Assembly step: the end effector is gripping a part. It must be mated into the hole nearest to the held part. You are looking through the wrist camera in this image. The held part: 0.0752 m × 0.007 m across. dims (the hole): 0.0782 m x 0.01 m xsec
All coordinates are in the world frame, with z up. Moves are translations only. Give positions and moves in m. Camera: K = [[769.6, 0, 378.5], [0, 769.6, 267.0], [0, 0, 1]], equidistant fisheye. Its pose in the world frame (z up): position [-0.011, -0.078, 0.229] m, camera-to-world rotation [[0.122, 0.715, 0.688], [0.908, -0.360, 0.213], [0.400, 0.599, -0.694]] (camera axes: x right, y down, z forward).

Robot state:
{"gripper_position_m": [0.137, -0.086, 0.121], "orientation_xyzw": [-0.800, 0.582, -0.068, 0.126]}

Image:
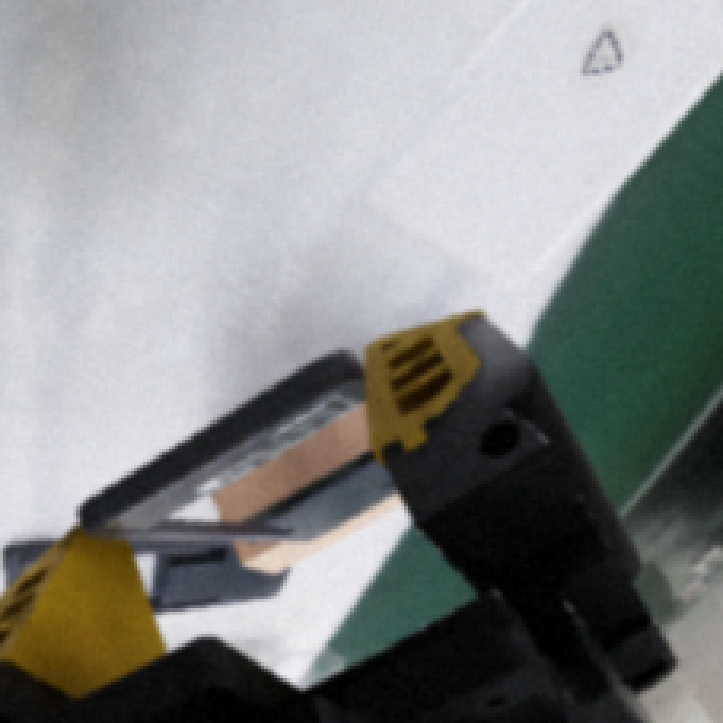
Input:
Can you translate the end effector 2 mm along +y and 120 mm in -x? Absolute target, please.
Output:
[0.017, -0.084, 0.121]
